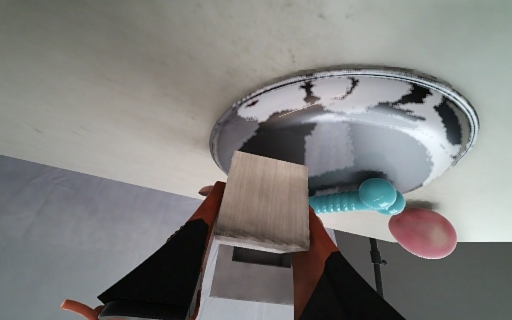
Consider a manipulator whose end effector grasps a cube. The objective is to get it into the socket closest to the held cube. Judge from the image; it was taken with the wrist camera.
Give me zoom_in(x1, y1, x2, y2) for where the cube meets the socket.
zoom_in(150, 160, 310, 320)
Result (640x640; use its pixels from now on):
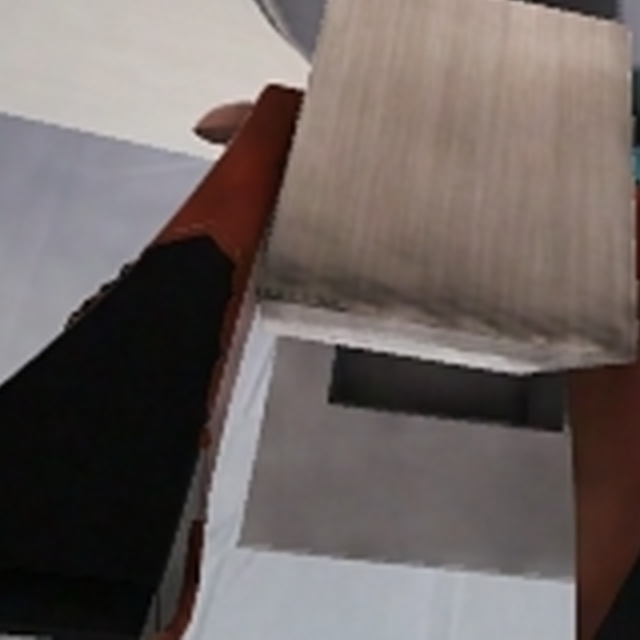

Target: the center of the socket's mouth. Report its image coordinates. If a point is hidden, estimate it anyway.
[458, 288]

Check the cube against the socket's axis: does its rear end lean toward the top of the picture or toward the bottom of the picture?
Up

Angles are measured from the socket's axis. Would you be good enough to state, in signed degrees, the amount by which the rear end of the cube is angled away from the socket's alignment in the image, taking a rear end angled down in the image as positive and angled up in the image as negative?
-3°

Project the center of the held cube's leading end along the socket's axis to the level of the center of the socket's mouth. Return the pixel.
[391, 238]

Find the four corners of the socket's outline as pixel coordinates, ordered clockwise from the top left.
[365, 159], [567, 192], [562, 433], [327, 403]

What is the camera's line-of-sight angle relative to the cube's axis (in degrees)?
16

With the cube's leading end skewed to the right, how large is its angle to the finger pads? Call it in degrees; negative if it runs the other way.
0

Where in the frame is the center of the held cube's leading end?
[411, 216]

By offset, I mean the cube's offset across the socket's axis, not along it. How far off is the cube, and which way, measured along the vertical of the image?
10.6 mm toward the top

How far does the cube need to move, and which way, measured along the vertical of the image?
10.6 mm toward the bottom

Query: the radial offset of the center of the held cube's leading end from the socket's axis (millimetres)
18.8
